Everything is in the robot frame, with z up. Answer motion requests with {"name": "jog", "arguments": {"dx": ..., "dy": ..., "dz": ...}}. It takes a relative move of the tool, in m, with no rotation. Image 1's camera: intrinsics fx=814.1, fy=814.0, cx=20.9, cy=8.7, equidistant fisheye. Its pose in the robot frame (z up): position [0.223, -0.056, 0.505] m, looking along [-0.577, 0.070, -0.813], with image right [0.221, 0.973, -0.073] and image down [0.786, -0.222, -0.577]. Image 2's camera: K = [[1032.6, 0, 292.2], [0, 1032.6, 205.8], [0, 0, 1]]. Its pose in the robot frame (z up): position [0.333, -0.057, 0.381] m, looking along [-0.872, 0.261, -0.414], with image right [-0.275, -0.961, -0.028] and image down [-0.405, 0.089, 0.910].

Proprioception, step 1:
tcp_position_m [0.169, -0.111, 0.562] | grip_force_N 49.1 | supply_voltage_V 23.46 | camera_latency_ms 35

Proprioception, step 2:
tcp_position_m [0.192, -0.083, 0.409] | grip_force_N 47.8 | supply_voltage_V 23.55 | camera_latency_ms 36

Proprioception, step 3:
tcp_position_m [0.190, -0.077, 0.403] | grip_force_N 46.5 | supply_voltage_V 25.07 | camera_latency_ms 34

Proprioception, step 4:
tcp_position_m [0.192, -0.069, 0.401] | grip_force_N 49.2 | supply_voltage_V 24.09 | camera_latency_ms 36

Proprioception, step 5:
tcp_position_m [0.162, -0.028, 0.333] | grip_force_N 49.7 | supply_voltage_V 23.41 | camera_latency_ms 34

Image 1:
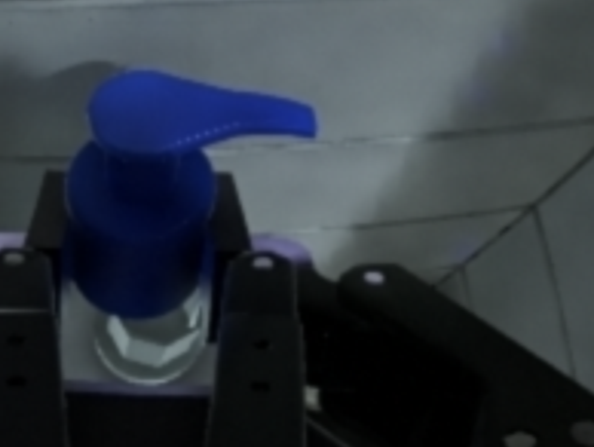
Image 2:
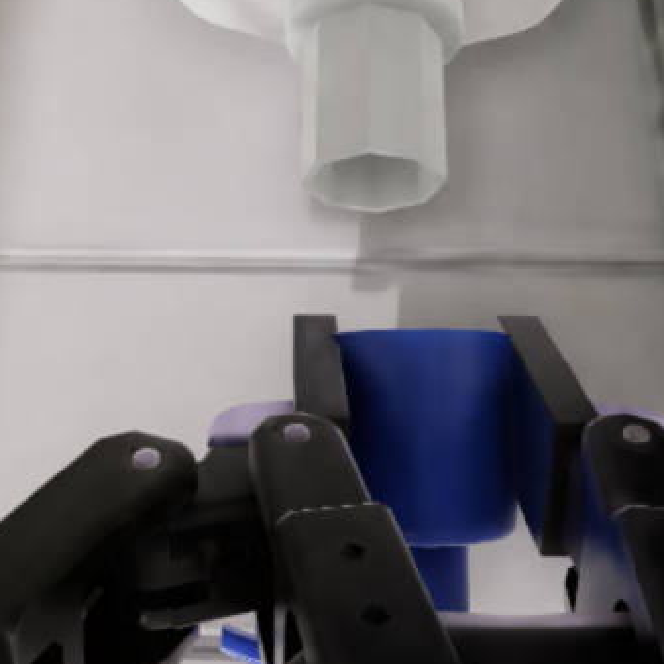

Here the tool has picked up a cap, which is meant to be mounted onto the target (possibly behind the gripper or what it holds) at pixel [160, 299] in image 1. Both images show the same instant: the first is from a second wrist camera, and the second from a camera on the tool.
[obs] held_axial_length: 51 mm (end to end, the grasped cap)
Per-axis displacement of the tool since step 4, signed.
[-0.030, 0.041, -0.068]
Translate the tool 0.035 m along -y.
{"name": "jog", "arguments": {"dx": 0.000, "dy": -0.035, "dz": 0.000}}
